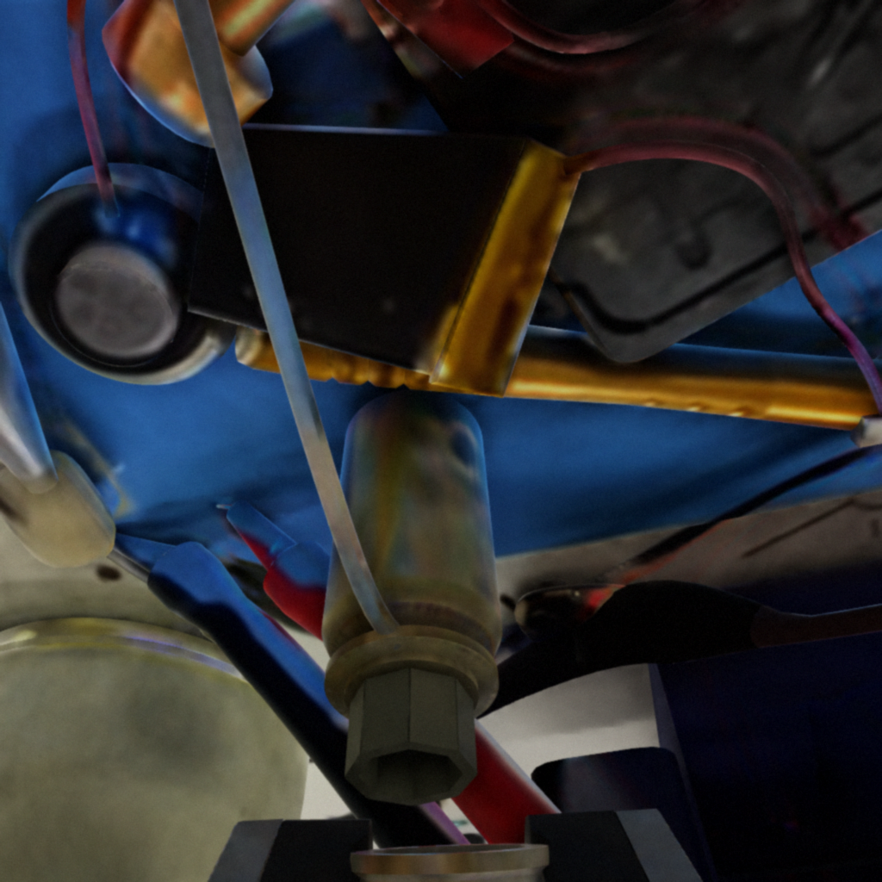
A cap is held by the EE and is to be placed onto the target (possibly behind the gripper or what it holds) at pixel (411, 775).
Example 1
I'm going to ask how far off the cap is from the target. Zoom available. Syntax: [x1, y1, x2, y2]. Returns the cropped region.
[250, 552, 580, 882]
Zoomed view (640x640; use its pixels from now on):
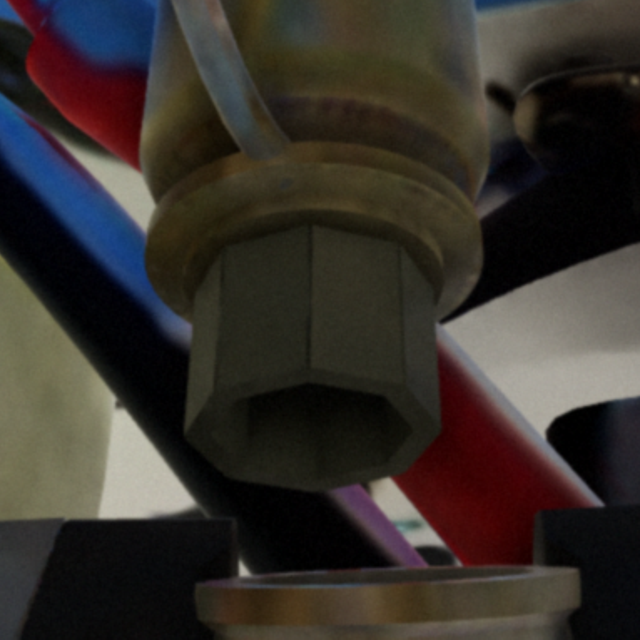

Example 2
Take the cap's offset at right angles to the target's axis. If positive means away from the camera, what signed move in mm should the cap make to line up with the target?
-3 mm

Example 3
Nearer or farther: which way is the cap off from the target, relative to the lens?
Farther

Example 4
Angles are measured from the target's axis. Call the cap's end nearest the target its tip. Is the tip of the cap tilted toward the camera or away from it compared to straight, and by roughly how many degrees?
Toward the camera, 24°

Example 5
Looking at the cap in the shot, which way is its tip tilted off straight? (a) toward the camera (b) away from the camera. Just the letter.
a

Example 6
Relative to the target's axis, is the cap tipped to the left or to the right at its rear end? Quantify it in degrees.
Right, 1°
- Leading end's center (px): [387, 575]
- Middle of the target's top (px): [312, 433]
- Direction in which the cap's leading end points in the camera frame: [-0.03, -0.89, 0.45]
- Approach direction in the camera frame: [-0.02, -0.63, 0.77]
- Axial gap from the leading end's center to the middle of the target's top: 6 mm
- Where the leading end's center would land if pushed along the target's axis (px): [383, 454]
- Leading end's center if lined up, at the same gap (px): [311, 555]
